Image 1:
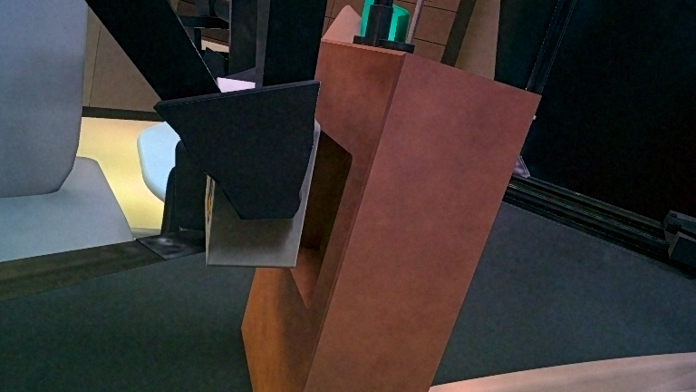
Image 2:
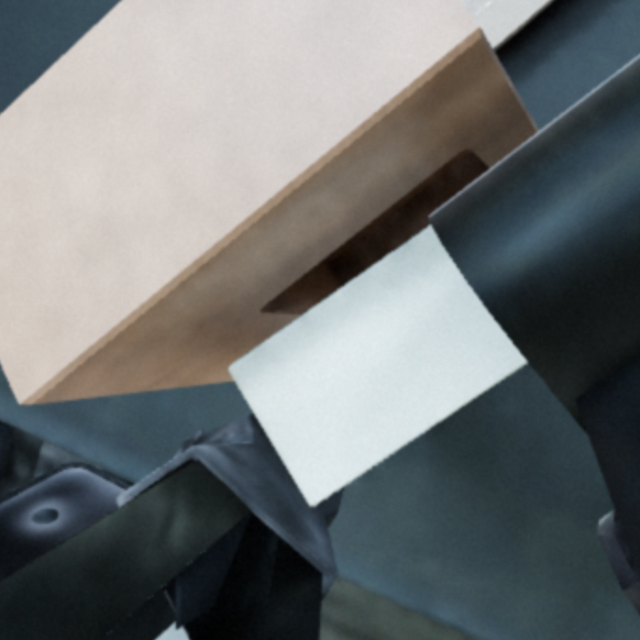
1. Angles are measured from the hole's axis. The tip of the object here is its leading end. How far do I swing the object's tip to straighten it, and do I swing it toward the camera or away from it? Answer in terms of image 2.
7°, away from the camera

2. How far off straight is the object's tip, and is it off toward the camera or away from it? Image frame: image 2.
7°, toward the camera

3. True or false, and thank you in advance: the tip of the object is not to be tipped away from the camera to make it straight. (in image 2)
False

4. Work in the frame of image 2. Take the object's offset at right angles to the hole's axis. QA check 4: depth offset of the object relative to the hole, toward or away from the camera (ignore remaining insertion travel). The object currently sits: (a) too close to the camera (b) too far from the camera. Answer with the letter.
a

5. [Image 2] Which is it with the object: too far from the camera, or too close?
Too close to the camera, 4.7 mm.

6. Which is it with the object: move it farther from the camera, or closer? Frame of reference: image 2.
Move it farther from the camera, 4.7 mm.

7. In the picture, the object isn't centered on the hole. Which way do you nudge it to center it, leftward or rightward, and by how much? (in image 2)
Rightward, 8.4 mm

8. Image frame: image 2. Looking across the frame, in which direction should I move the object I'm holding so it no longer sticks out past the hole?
To the right.
